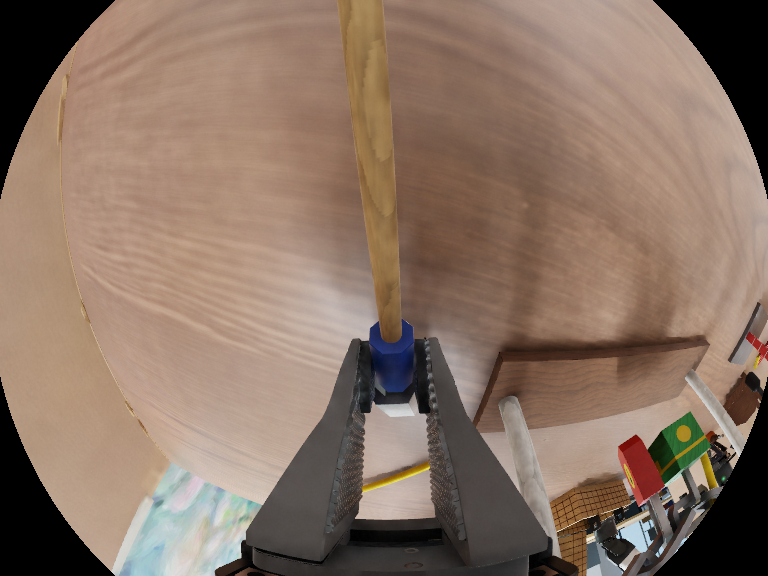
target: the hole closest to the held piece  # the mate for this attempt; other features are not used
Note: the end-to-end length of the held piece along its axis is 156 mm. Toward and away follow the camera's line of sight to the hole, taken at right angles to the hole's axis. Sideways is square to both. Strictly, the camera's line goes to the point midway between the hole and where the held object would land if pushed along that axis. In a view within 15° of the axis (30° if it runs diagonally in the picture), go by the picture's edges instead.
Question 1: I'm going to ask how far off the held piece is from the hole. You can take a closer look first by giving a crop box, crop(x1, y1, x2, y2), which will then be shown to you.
crop(340, 310, 460, 430)
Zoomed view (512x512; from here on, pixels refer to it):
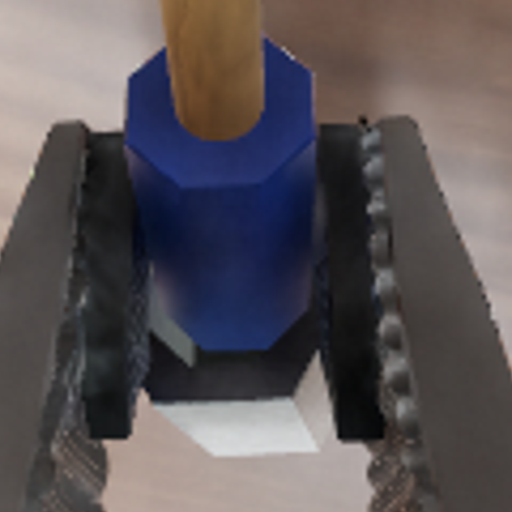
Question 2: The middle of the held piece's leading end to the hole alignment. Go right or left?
left
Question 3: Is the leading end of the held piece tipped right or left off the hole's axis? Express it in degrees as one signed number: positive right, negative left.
-9
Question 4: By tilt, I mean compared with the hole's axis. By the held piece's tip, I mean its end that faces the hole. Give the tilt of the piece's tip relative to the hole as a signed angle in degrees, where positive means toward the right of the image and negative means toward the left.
-9°
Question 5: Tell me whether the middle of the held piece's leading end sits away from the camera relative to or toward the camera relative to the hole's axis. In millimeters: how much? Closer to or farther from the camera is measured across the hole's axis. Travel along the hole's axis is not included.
toward, 1 mm
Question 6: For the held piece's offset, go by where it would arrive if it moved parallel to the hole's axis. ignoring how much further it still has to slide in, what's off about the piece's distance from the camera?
it's too close
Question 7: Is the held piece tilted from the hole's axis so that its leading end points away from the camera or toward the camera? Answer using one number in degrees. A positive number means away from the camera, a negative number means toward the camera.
-5
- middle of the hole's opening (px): [220, 289]
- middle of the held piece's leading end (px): [235, 286]
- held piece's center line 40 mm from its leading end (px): [216, 74]
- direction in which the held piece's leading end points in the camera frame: [0.07, 0.67, 0.74]
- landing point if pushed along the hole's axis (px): [238, 291]
